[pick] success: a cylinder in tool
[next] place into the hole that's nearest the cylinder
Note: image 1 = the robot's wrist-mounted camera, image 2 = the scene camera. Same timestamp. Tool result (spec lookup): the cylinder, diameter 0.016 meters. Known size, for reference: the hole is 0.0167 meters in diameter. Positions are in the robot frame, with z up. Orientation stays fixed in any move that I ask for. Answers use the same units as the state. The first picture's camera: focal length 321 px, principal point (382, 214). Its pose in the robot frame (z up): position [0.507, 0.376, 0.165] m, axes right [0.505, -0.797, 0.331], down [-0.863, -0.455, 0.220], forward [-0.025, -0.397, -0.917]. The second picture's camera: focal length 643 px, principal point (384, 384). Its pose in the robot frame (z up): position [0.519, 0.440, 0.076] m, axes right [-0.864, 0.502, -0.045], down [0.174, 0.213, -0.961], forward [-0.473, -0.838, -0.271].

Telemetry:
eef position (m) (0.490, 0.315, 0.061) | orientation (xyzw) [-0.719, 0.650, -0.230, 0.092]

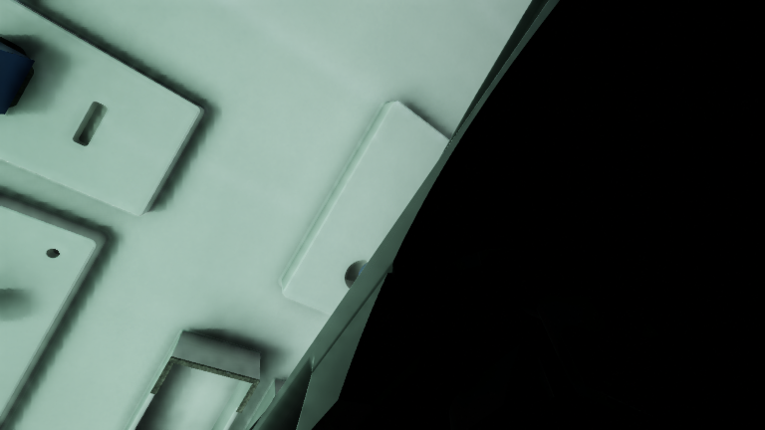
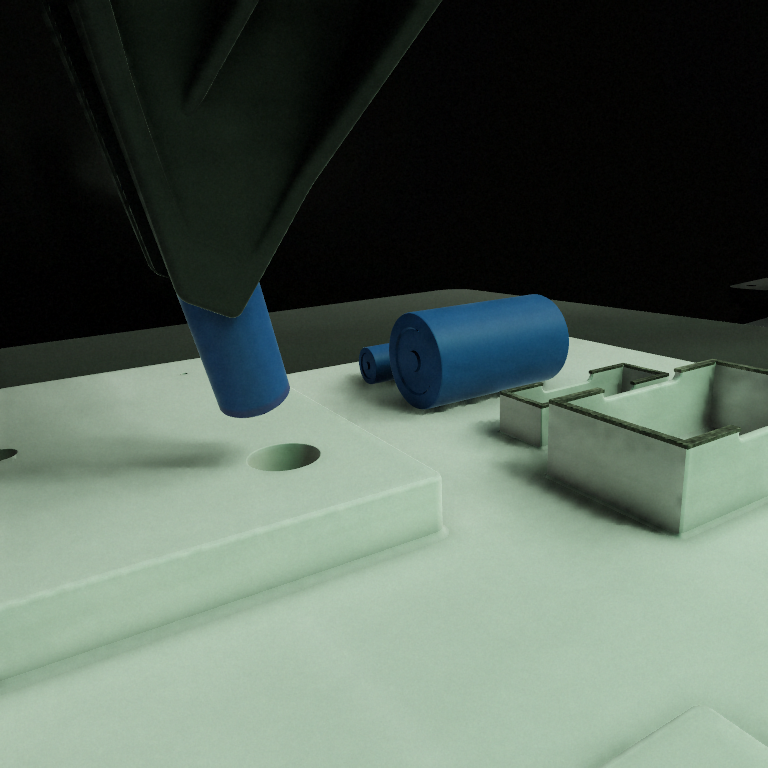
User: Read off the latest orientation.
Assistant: [-0.719, 0.650, -0.230, 0.092]
